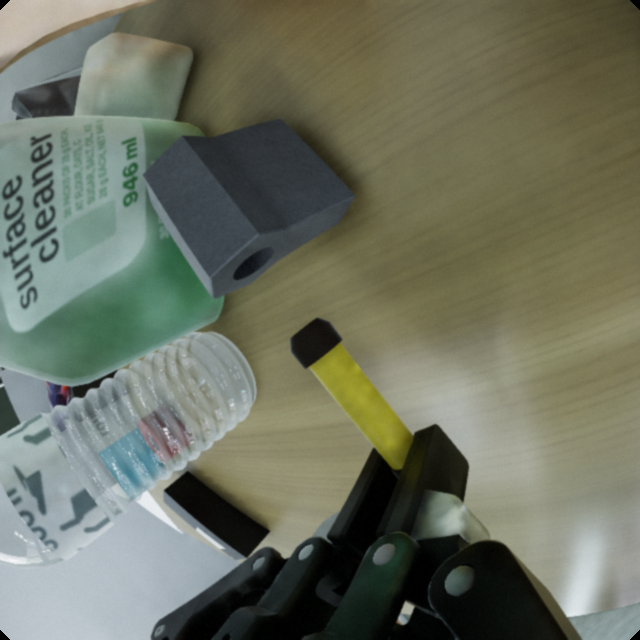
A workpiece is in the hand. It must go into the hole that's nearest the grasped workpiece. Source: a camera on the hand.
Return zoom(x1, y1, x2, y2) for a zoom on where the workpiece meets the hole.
zoom(140, 190, 470, 520)
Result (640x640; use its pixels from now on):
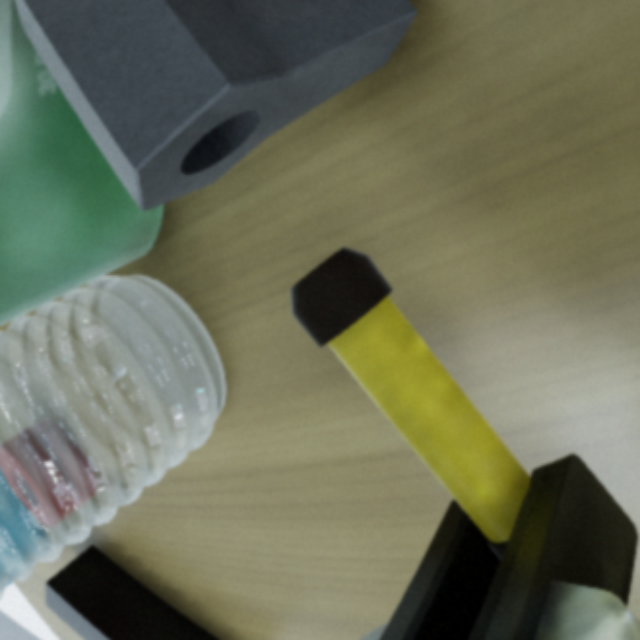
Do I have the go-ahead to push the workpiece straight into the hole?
No. Move the workpiece 0.4 cm away from the camera. Then slide it straight in.
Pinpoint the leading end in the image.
[317, 268]
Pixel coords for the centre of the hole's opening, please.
[221, 143]
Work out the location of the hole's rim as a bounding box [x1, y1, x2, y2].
[180, 110, 261, 174]
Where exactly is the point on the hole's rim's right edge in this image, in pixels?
[260, 113]
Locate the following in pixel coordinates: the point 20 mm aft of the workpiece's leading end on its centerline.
[402, 376]
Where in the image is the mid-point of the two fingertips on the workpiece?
[546, 514]
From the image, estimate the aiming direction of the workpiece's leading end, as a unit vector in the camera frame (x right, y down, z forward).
[-0.62, -0.78, 0.03]
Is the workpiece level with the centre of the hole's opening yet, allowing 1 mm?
no
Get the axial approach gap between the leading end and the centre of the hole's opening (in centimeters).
2.5
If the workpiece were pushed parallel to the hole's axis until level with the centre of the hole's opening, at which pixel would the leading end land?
[216, 136]
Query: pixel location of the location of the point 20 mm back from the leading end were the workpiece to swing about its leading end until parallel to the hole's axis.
[401, 376]
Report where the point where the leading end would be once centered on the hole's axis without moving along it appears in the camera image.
[317, 269]
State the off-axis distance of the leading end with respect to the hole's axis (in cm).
0.4
